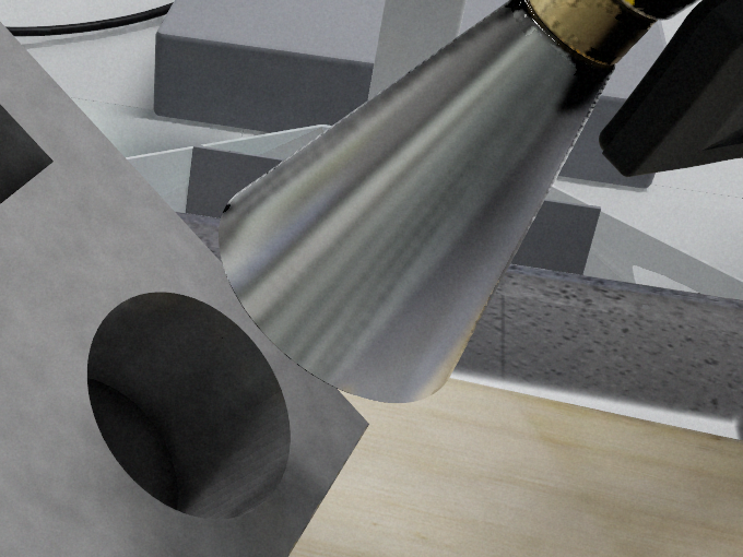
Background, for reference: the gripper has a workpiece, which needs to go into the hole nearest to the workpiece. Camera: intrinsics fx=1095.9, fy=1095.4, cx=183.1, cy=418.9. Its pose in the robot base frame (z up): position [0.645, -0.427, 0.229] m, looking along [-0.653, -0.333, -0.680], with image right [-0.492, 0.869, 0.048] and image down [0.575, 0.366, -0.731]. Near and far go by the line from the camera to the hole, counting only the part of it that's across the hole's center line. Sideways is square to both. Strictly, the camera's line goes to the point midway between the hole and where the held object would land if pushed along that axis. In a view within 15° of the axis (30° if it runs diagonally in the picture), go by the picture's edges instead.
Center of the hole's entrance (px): x=194, y=401
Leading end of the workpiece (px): x=341, y=287
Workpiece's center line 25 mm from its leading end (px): x=446, y=167
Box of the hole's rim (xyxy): [87, 292, 290, 519]
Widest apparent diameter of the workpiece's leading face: 281 px
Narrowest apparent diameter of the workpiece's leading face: 162 px
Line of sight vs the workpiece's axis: 56 degrees
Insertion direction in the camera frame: [-0.56, 0.37, 0.74]
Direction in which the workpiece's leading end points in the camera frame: [-0.46, 0.54, 0.70]
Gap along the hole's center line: 39.1 mm
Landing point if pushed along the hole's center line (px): x=192, y=390
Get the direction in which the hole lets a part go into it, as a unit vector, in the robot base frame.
[0.00, -0.60, -0.80]
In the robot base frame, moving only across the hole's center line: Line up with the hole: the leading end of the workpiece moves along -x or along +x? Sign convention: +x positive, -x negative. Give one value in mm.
1.4
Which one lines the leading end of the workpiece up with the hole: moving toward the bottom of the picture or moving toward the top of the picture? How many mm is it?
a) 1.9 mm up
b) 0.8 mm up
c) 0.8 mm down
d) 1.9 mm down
d
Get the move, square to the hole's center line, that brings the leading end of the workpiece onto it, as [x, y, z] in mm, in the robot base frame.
[1.4, 1.3, -1.0]
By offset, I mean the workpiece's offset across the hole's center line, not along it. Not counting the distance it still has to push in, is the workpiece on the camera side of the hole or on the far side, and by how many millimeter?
On the far side, 1.1 mm.
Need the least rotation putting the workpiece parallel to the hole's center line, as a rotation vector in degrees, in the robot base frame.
[-11, 4, -3]
